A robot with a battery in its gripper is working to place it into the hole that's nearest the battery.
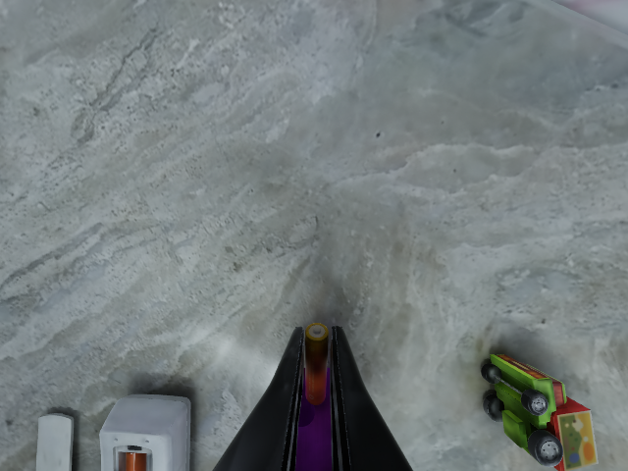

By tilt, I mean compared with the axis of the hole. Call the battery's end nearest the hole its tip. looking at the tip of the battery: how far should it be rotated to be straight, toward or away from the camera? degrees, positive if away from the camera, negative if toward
-6.6°
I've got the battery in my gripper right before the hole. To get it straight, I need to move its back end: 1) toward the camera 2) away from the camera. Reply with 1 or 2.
2
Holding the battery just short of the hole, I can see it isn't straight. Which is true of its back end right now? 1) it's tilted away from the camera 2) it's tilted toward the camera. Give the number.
2
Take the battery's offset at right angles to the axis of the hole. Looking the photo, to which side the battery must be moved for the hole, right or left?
Left
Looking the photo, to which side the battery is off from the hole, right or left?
Right
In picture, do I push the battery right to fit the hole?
No
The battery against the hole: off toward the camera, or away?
away
